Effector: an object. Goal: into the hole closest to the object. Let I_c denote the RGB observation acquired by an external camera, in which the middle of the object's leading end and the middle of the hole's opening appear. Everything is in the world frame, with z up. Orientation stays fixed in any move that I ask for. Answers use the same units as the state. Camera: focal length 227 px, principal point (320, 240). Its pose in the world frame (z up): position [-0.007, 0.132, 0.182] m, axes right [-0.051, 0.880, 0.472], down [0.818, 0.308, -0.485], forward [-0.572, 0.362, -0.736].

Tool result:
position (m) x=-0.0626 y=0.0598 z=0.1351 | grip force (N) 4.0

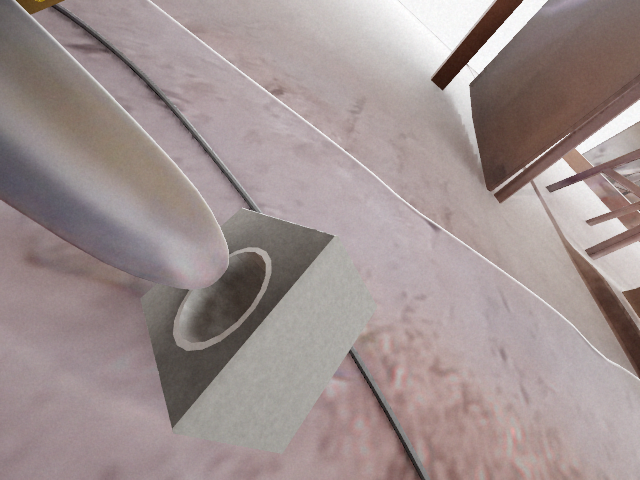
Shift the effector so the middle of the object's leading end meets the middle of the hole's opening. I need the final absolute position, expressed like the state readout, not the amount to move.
x=-0.0555 y=0.0636 z=0.1405
